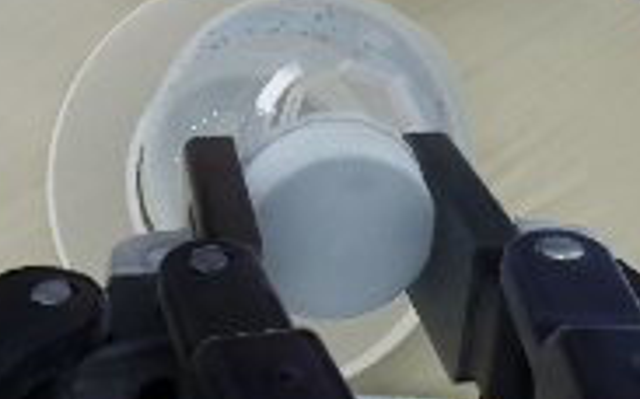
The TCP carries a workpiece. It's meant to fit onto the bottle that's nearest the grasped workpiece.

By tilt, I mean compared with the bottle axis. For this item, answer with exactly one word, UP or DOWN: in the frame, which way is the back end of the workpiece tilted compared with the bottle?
DOWN
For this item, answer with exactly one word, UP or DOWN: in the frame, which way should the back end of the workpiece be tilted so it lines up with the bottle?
UP
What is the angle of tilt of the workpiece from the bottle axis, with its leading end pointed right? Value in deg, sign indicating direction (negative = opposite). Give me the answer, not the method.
-2
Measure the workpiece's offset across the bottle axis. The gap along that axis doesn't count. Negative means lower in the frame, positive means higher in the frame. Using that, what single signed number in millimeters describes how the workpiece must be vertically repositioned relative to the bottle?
+10.7 mm
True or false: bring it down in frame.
False
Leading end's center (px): x=322, y=200
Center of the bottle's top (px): x=353, y=133
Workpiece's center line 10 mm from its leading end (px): x=335, y=234
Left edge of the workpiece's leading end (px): x=225, y=202
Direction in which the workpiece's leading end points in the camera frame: [-0.02, -0.53, 0.85]
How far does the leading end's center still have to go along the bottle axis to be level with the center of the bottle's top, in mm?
Can't tell exactly when looking along the axis: about 0 to 18 mm. A look from the side would settle it.
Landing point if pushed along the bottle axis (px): x=308, y=201
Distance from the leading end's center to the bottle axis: 12.8 mm
